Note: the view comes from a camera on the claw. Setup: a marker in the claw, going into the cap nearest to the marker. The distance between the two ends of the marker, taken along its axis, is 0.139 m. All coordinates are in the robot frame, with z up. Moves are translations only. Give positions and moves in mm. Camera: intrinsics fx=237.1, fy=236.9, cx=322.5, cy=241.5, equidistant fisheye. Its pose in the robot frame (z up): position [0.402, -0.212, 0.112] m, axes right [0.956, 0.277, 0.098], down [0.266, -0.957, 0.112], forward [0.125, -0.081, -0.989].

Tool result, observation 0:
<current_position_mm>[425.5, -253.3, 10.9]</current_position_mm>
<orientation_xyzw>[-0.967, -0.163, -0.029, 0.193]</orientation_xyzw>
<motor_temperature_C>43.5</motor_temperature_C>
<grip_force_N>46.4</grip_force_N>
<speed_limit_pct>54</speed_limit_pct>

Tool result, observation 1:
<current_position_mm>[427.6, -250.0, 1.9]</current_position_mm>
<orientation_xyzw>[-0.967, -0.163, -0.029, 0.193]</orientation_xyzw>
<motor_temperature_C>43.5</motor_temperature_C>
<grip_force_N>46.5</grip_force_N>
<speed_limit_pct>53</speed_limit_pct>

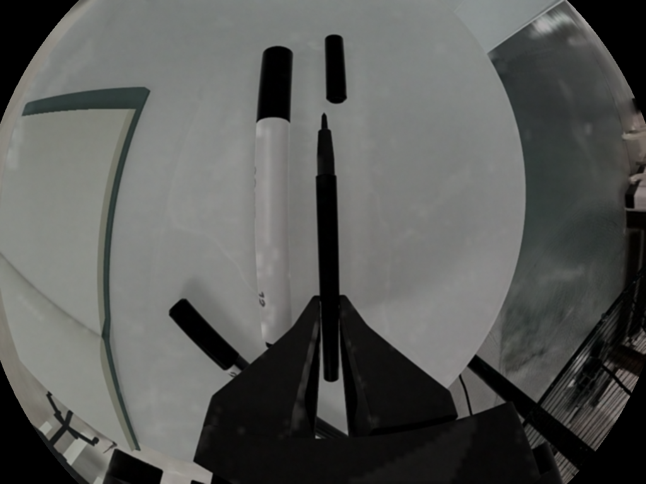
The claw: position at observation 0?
[425.5, -253.3, 10.9]

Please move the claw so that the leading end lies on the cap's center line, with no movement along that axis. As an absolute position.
[433.6, -248.2, 2.0]

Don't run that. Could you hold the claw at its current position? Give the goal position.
[427.6, -250.0, 1.9]
